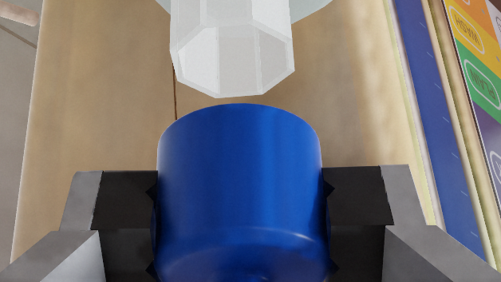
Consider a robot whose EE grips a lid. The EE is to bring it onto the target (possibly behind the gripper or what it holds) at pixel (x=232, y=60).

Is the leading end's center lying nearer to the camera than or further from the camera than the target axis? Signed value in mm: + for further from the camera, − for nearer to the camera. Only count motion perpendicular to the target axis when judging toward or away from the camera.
8
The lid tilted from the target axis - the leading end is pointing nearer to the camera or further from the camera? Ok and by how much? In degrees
nearer, 1 deg
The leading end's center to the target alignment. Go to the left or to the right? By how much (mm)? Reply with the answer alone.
0 mm
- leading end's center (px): [238, 146]
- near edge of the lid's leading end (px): [236, 100]
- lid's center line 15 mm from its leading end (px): [240, 222]
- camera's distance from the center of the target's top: 15.3 cm
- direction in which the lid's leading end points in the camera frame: [0.02, -0.79, 0.62]
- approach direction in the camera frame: [0.02, -0.77, 0.64]
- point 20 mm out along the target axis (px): [236, 153]
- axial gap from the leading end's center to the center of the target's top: 14 mm
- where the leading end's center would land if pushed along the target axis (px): [235, 86]
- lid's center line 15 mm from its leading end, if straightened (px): [241, 221]
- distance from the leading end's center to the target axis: 8 mm
